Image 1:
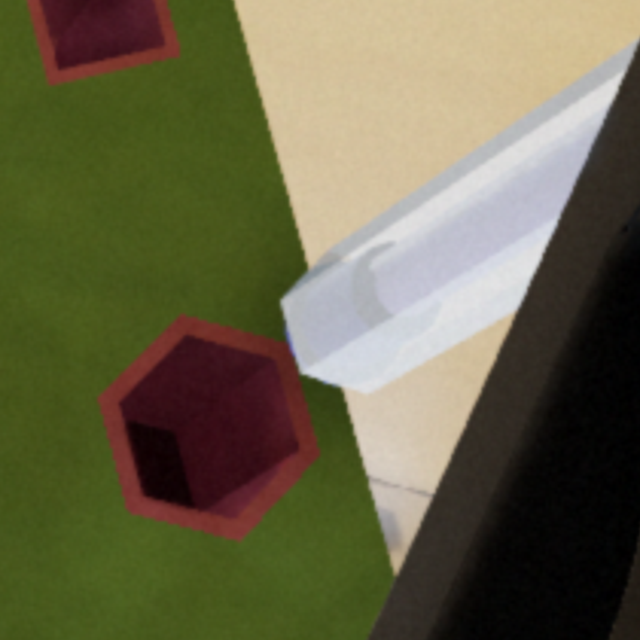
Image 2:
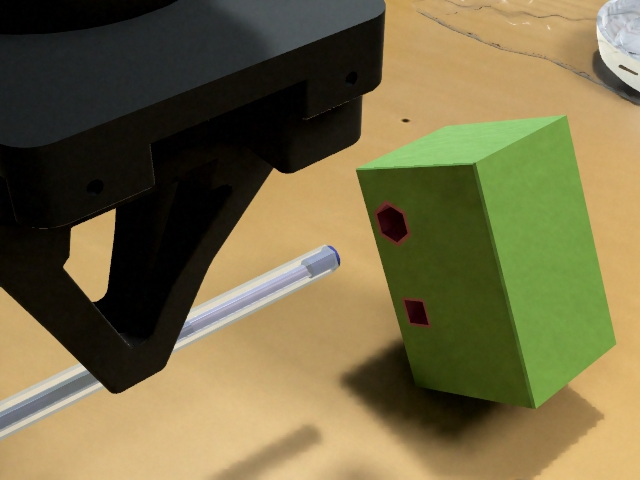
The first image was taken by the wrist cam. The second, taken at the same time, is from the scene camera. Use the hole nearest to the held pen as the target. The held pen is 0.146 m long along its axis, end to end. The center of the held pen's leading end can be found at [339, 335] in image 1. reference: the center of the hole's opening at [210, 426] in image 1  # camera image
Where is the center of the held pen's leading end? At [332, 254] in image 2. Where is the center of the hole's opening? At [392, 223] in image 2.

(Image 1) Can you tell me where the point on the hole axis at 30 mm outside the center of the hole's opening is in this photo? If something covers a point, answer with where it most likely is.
[350, 325]
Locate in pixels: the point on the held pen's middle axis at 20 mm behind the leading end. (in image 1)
[478, 248]
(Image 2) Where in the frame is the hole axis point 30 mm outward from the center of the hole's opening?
[314, 265]
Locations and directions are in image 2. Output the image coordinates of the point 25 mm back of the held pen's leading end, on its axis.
[258, 291]
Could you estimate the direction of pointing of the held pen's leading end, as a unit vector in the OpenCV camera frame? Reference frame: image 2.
[0.77, -0.37, 0.52]
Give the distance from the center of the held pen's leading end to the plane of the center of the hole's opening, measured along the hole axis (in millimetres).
22
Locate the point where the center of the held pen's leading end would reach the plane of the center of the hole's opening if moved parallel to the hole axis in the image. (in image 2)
[387, 225]
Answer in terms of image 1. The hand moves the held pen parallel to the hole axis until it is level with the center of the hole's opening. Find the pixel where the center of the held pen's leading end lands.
[240, 405]
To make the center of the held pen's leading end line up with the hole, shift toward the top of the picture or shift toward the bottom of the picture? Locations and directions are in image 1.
down
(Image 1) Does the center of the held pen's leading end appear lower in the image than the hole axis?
no
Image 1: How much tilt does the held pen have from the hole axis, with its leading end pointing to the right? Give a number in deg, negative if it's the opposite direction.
-4
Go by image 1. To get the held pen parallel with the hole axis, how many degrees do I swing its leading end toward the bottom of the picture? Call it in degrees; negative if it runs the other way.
-1
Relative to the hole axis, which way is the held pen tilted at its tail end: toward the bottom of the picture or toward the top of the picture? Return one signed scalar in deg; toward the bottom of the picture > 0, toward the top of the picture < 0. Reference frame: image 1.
-1
